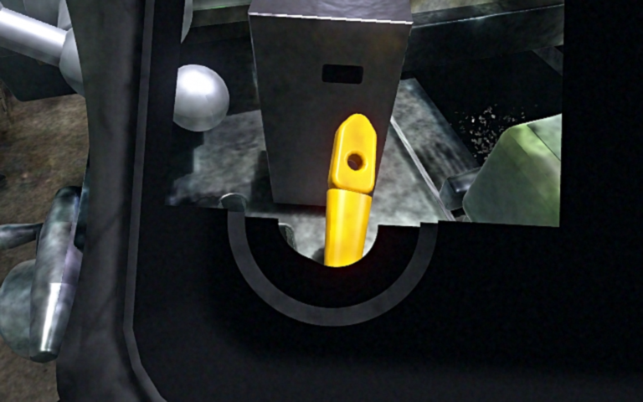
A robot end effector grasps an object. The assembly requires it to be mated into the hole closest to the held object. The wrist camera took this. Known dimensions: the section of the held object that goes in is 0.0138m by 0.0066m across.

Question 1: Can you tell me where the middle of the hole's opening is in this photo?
x=342, y=74
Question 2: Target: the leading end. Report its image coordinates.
x=357, y=117
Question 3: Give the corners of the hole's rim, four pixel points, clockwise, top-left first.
x=322, y=63, x=364, y=66, x=361, y=84, x=321, y=82
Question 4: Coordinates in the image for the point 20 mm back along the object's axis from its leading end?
x=351, y=173
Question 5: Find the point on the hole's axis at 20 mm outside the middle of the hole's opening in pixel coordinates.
x=340, y=111
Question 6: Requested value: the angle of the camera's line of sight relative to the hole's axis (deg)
34.1
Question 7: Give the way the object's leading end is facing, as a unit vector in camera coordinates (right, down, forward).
[0.12, -0.95, 0.30]
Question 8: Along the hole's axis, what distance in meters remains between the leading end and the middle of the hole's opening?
0.0185 m
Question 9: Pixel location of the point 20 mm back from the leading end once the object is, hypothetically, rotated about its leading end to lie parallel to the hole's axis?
x=357, y=162
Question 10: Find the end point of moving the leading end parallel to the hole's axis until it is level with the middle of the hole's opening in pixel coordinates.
x=357, y=83
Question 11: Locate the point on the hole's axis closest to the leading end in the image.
x=340, y=108
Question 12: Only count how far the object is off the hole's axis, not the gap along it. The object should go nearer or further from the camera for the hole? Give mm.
Nearer, 3.6 mm.
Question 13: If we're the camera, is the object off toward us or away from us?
away from us
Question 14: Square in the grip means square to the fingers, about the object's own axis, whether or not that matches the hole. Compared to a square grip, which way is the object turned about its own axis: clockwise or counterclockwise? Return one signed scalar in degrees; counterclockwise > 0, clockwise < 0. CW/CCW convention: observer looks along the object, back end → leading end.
-16.3
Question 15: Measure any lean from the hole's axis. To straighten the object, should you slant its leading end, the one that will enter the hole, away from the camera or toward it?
away
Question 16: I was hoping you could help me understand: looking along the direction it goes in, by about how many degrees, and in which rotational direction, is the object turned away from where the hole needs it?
15.6° clockwise
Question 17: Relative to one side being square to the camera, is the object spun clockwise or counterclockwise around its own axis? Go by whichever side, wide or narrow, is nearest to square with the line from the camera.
clockwise
